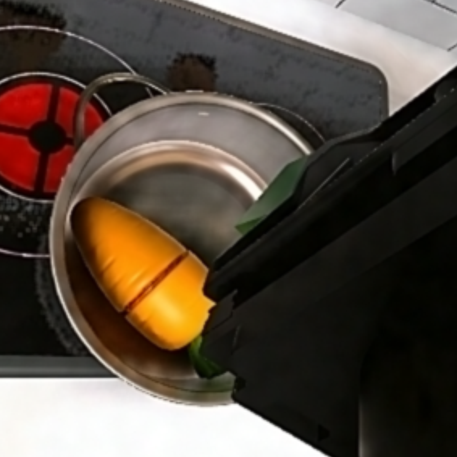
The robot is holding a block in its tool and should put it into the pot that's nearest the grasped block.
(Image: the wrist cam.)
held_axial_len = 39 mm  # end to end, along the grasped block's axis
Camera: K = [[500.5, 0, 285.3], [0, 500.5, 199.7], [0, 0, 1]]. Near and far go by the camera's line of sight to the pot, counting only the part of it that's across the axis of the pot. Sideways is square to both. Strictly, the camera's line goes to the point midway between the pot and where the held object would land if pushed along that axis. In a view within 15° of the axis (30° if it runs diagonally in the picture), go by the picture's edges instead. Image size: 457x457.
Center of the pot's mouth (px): (222, 237)
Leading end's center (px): (283, 218)
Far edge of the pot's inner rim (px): (332, 188)
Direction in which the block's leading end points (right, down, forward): [-0.55, 0.20, 0.81]
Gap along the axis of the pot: 9 mm
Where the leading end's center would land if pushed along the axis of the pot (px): (273, 222)
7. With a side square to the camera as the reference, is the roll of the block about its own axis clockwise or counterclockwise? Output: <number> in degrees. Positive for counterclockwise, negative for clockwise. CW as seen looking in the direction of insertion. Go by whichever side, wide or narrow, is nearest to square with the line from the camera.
29
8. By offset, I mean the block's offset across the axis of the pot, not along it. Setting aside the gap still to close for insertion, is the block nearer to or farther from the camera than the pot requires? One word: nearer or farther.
farther
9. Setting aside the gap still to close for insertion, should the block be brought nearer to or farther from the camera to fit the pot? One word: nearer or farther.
nearer
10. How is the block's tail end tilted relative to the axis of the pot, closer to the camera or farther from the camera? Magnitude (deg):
Farther, 4°
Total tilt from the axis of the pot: 6°
